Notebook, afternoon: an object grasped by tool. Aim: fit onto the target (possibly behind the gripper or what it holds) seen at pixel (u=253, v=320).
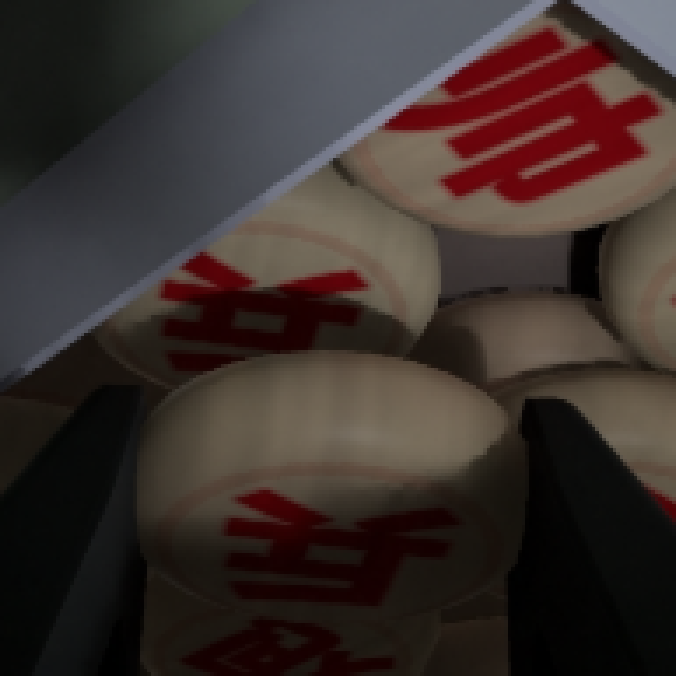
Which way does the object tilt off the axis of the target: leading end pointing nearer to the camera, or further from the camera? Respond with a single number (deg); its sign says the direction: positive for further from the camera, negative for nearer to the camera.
-1

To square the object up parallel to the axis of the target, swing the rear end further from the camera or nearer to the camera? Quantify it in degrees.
1° nearer

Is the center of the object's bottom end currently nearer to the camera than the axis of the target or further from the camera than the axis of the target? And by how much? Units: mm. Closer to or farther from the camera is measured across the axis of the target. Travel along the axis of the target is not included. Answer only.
2.6 mm nearer
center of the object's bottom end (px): [331, 441]
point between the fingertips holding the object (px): [330, 464]
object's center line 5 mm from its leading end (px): [329, 509]
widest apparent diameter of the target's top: 347 px
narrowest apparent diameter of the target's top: 203 px
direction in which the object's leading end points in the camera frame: [0.02, -0.78, 0.63]
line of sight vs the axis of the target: 55°
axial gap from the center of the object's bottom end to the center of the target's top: 11.5 mm
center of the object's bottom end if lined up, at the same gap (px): [246, 459]
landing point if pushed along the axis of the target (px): [332, 300]
